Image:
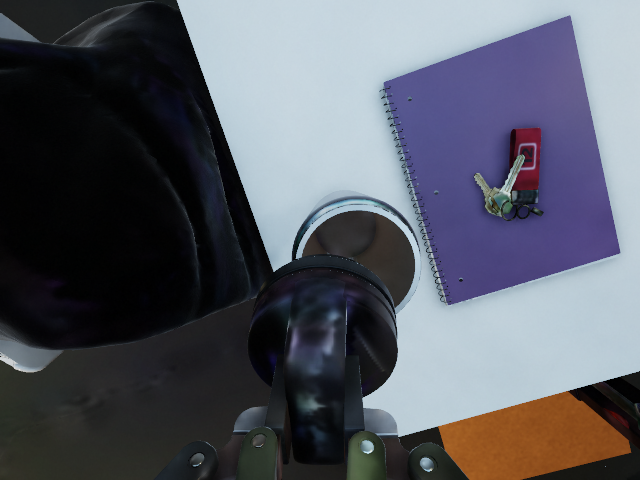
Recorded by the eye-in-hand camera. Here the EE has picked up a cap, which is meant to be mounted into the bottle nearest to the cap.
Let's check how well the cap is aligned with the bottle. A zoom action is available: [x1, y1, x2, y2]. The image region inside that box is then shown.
[150, 150, 470, 470]
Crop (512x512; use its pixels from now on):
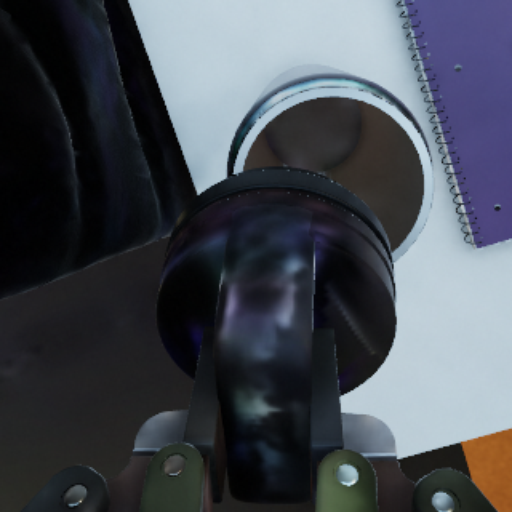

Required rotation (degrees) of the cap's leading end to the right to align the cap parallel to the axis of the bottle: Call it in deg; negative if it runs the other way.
-4

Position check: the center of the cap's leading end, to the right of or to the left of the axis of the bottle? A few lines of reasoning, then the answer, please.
Leading end at (280, 249), bottle at (332, 187)
Gap along the axis ≈ 16.9 mm
Pushed straight in, it lands at (280, 234)
Its miss has a component of 55.8 px to the left
Scale that way ≈ 2.59 px/mm
Offset = 55.8 / 2.59 = 21.5 mm
Answer: left

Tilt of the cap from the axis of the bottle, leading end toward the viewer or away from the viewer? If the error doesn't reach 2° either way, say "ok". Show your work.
If it were straight, the cap would be seen about 20° from end-on
It's seen about 39° from end-on
Its tail end leans 39 - 20 = 19° away from the viewer, so its leading end points toward the viewer
Answer: toward

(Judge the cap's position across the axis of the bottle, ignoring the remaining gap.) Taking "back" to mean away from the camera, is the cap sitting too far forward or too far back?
too far back

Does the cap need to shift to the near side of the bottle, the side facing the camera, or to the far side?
near

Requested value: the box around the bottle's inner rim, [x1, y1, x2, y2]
[241, 96, 423, 274]

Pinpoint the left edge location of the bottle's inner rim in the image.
(240, 196)

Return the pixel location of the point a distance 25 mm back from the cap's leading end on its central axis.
(276, 298)

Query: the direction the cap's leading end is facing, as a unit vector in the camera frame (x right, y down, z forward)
[0.06, -0.48, 0.88]

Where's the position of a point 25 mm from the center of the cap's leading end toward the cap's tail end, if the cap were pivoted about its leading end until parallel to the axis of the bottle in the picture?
(278, 275)
